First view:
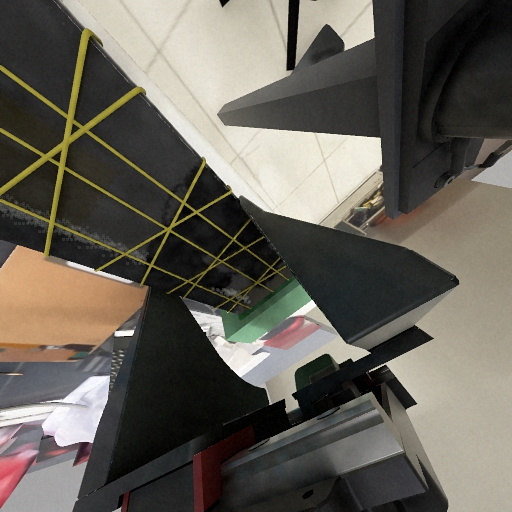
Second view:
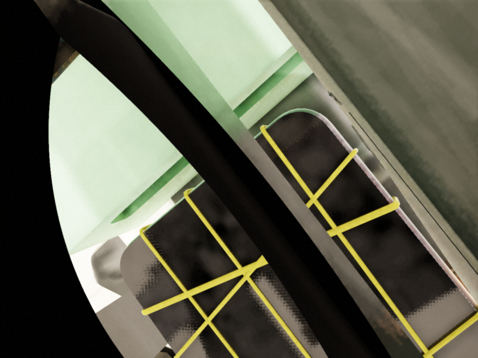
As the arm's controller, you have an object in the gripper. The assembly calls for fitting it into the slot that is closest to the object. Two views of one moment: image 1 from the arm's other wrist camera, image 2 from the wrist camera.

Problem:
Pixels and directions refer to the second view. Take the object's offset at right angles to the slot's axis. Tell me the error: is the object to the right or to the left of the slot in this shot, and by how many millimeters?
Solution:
To the left, 8 millimeters
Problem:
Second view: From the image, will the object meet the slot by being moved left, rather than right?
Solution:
No
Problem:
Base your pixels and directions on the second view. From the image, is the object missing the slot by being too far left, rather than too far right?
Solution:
Yes
